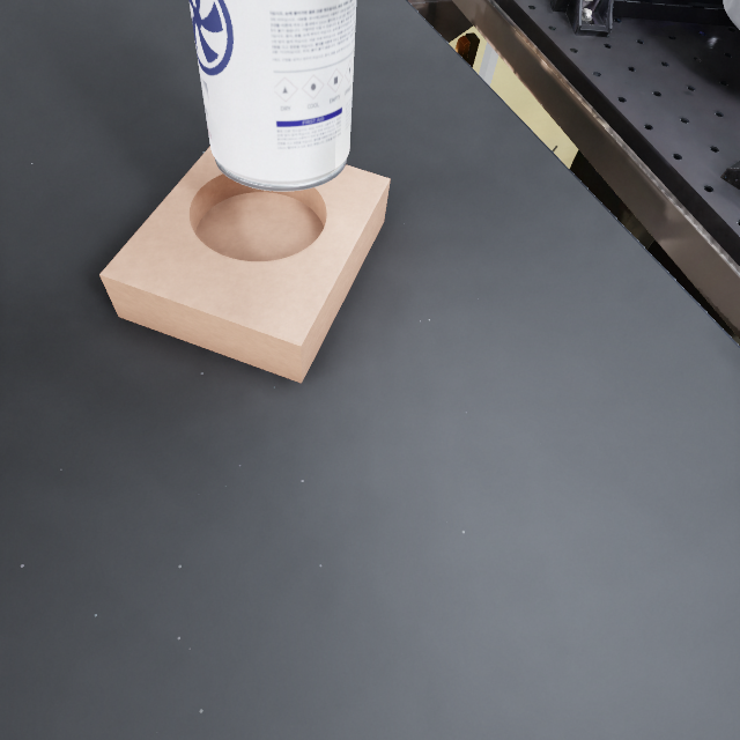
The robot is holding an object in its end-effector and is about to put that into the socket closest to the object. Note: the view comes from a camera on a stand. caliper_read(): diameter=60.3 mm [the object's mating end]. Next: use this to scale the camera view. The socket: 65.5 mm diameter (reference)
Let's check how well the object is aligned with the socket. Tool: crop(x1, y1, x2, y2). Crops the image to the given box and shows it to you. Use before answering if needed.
crop(120, 0, 510, 390)
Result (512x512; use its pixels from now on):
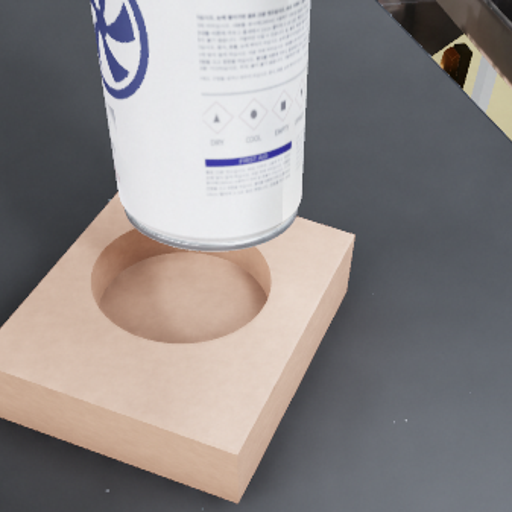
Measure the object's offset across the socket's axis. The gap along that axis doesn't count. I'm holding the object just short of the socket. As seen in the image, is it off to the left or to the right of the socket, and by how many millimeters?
To the right, 12.1 mm
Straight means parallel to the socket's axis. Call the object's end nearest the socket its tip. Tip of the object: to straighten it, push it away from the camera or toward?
Away
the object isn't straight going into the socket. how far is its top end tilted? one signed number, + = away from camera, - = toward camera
+9°
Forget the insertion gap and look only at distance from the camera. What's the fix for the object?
Move it toward the camera.
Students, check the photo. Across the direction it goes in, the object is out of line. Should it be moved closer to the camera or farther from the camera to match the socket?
Closer
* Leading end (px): [212, 206]
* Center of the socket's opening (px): [182, 277]
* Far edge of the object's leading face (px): [208, 165]
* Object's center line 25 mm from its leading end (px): [208, 131]
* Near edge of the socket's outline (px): [186, 343]
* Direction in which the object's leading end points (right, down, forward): [-0.07, 0.66, 0.75]
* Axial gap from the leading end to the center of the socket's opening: 29.0 mm
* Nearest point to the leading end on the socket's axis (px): [176, 211]
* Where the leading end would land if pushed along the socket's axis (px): [215, 272]
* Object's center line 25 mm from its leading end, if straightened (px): [209, 137]
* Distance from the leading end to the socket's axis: 12.3 mm
